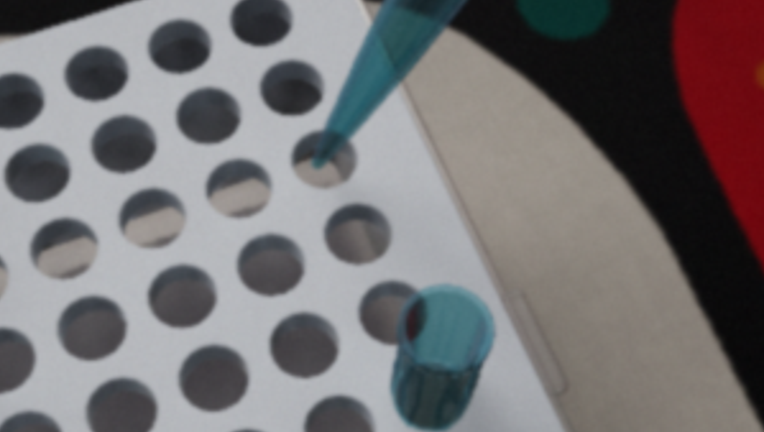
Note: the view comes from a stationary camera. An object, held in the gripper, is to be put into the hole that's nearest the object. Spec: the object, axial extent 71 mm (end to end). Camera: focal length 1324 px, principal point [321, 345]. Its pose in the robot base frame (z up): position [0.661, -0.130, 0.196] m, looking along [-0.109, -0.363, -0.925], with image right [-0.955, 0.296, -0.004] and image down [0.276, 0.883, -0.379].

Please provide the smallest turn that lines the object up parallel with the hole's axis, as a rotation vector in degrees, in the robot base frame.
[9, 14, 0]
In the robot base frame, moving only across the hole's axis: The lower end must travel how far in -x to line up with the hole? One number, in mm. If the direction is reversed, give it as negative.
1.3
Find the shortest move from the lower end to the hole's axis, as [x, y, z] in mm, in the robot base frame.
[-1.3, -1.0, 0.0]
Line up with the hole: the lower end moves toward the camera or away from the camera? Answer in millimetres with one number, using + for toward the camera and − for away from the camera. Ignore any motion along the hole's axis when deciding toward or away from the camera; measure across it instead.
-1.4
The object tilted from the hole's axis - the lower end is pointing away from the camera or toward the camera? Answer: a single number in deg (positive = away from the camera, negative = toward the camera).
5
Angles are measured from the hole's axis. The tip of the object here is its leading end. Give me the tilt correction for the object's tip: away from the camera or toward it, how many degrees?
Toward the camera, 5°
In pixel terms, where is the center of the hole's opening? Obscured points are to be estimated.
[324, 159]
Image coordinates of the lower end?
[316, 163]
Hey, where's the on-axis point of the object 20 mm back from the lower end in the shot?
[370, 81]
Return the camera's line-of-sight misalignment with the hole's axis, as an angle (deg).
30°
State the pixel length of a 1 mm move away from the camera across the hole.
7.5
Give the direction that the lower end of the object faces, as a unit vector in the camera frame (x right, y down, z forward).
[-0.28, 0.30, 0.91]
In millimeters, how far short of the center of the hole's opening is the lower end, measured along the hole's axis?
1.3 mm
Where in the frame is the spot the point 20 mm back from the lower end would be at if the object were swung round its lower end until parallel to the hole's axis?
[315, 64]
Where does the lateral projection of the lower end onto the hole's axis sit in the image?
[324, 153]
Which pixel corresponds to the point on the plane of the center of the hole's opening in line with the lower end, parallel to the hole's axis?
[316, 169]
